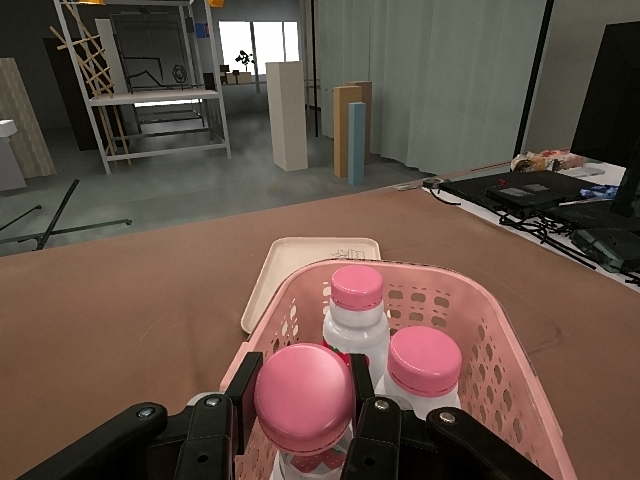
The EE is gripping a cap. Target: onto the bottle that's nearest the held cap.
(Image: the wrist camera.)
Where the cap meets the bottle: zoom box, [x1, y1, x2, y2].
[200, 280, 400, 480]
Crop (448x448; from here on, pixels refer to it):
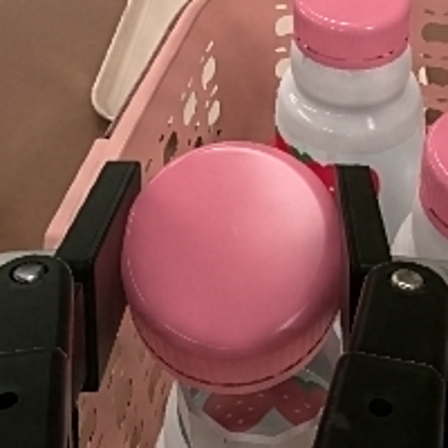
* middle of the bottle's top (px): (261, 353)
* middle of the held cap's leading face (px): (235, 276)
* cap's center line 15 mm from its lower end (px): (232, 236)
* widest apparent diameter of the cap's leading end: 218 px
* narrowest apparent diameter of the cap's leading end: 209 px
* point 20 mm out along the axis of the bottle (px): (257, 284)
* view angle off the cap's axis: 25°
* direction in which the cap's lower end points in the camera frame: [0.01, 0.76, 0.65]
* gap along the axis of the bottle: 19.6 mm
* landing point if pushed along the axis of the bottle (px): (240, 343)
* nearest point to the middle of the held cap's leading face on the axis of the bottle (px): (257, 285)
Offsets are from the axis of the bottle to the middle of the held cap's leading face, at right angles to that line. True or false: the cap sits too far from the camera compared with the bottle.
True
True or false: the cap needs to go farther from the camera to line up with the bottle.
False
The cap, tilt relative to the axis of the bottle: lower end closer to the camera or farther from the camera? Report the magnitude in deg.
farther, 14°
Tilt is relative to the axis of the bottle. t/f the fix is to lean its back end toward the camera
false
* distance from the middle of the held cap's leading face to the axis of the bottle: 4.8 mm
